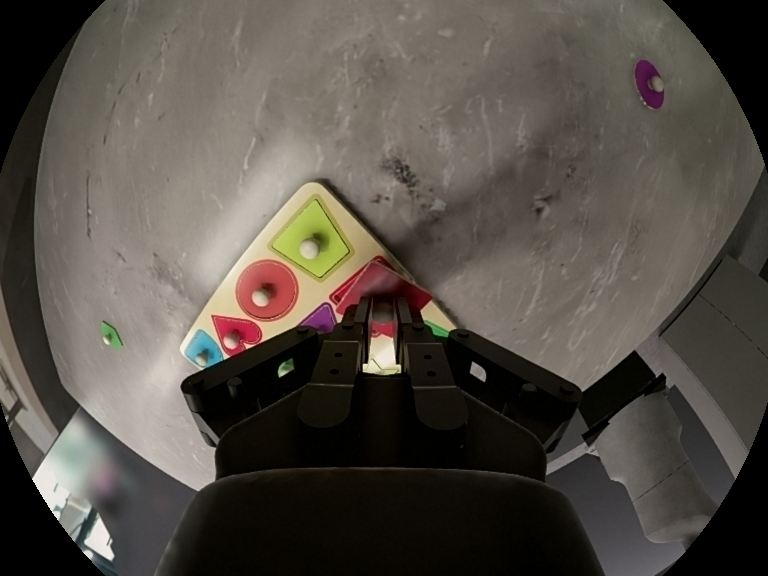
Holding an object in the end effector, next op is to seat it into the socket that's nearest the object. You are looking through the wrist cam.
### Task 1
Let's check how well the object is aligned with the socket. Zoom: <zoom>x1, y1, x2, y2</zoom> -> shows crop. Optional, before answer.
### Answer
<zoom>330, 170, 550, 390</zoom>
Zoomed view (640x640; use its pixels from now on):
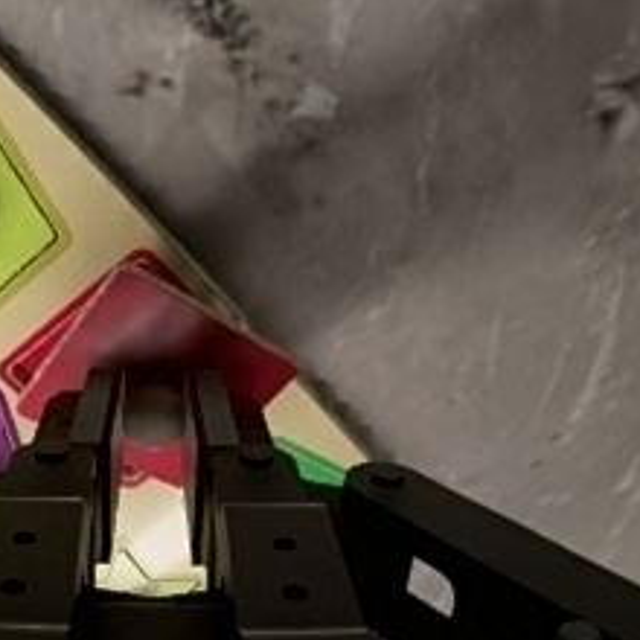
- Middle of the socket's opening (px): (135, 379)
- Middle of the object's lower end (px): (154, 381)
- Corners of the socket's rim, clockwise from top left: (6, 371), (142, 258), (264, 386), (129, 481)
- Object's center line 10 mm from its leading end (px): (154, 415)
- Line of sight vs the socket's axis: 31 deg
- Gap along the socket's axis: 23.4 mm
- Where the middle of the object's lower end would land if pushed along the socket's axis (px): (156, 327)
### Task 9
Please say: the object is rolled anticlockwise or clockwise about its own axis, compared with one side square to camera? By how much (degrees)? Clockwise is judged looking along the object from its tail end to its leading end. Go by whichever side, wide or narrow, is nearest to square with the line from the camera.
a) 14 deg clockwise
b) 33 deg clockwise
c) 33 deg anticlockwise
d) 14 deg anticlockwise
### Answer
b
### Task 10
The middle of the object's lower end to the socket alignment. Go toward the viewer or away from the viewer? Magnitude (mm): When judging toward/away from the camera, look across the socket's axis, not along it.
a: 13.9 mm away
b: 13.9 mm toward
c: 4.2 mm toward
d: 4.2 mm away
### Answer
a
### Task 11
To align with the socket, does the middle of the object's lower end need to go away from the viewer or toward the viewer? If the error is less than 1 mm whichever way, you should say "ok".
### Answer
Away
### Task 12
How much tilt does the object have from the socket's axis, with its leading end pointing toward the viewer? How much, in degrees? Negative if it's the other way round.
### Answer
9
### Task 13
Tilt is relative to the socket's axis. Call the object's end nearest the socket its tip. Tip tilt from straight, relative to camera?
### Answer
9° toward the camera.
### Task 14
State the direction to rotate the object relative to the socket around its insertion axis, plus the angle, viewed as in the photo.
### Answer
clockwise, 15°
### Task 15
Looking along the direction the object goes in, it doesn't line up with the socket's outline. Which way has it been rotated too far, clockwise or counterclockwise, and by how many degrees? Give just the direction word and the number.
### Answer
counterclockwise 15
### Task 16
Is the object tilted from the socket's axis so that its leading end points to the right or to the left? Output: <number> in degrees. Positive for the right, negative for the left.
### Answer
-1
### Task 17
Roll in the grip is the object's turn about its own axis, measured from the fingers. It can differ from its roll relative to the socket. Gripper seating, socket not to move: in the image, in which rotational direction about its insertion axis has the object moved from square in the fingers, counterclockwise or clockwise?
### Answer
Clockwise
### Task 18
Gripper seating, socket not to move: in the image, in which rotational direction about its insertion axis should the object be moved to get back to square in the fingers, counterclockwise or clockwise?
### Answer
Counterclockwise
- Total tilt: 9 deg
